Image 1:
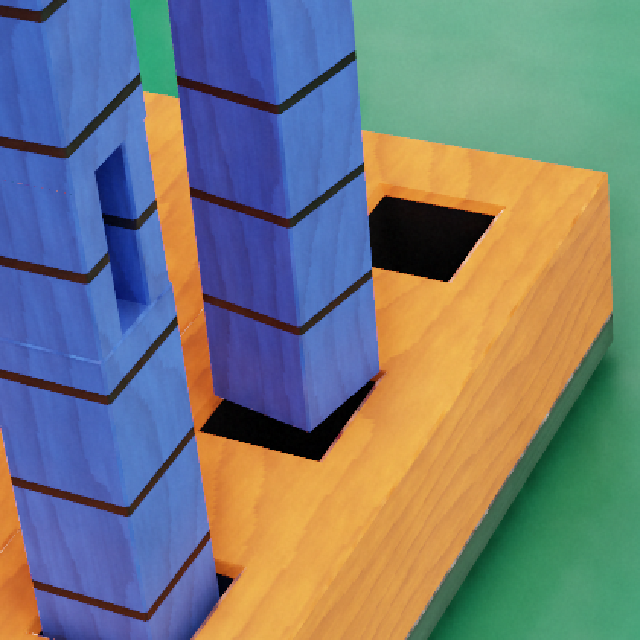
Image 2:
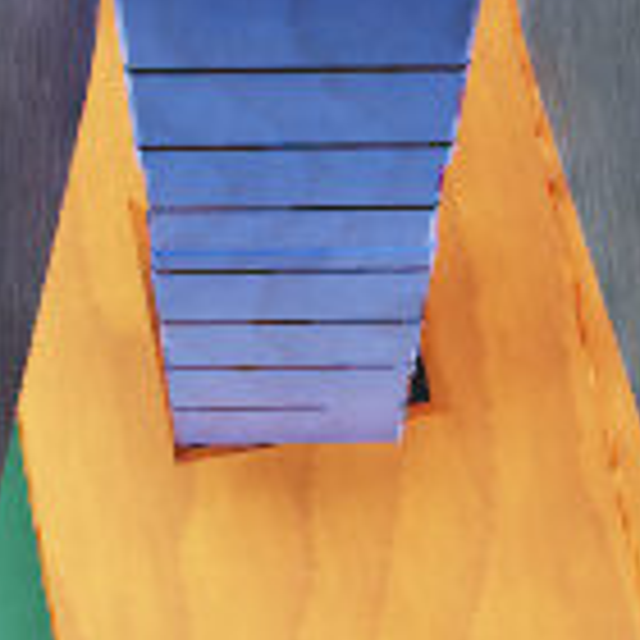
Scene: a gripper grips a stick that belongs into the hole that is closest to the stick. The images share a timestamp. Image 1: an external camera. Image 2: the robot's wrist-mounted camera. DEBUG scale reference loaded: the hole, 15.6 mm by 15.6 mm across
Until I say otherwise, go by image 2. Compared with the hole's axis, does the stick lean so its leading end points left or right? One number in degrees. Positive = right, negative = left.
-1
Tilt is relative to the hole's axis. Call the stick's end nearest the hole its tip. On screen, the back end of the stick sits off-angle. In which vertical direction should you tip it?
Up
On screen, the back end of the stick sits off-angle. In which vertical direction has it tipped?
Down
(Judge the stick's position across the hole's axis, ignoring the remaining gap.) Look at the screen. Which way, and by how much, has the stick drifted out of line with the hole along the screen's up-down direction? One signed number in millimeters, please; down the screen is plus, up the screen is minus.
+2.1 mm
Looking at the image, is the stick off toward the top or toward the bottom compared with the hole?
It's off toward the bottom of the image.
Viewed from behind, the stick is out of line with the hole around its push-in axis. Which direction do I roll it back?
Counterclockwise
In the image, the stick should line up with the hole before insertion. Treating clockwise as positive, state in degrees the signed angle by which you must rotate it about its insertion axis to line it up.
-10°
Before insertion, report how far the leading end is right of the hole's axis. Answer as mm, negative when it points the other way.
0.0
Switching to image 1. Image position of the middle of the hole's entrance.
x=287, y=399
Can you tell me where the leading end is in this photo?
x=297, y=384
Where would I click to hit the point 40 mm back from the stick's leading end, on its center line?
x=267, y=82
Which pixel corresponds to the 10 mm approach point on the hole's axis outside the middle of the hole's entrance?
x=278, y=330
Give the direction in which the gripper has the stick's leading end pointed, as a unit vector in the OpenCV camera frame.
[0.13, 0.85, 0.51]
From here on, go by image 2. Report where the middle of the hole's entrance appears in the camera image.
x=287, y=301
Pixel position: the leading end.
x=287, y=331
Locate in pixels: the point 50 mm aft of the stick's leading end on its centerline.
x=290, y=158
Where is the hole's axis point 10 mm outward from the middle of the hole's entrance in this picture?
x=286, y=265
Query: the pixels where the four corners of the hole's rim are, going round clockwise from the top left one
x=136, y=201, x=388, y=153, x=441, y=404, x=183, y=455
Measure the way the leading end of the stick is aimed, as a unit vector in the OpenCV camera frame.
[-0.01, 0.35, 0.94]
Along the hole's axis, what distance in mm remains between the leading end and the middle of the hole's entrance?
0.9 mm
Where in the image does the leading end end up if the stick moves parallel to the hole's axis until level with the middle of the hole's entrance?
x=287, y=334
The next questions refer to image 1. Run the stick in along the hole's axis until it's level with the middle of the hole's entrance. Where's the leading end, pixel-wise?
x=297, y=390
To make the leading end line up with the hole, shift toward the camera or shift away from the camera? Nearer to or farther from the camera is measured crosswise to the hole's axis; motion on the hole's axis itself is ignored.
toward
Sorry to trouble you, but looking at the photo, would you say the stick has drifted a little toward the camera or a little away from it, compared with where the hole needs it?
away
